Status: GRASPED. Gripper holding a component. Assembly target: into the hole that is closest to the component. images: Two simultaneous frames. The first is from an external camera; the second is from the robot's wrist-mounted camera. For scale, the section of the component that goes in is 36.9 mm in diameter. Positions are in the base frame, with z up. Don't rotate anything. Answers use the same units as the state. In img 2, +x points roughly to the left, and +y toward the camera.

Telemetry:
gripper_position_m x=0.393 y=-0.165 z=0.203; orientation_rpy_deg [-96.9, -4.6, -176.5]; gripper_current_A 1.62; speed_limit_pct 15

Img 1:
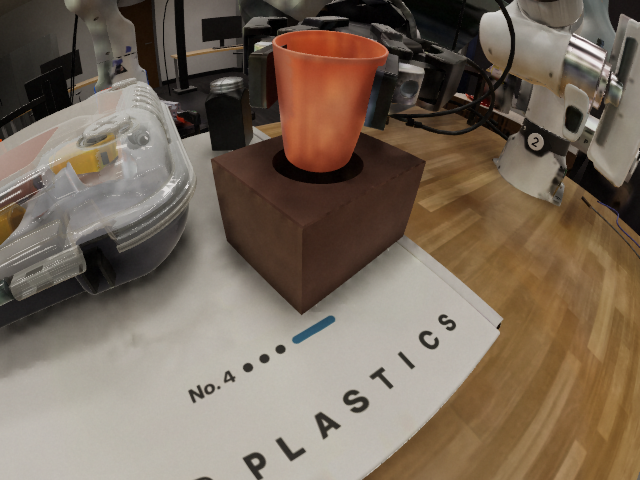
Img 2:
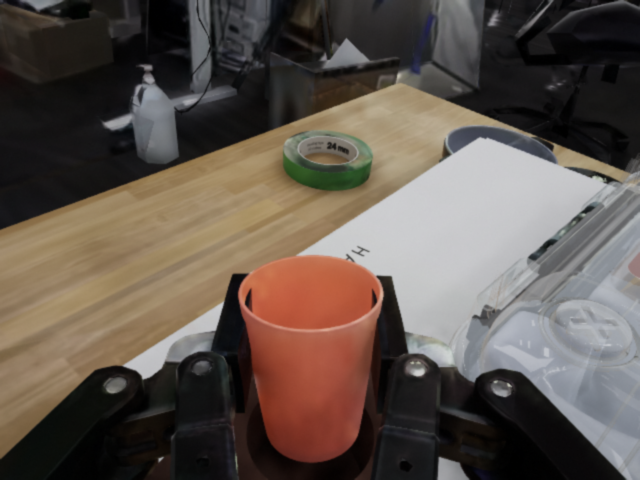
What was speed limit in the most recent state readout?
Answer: 15%

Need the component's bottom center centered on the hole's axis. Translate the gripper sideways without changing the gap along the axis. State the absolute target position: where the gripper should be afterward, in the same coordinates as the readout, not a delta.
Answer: x=0.394 y=-0.166 z=0.203
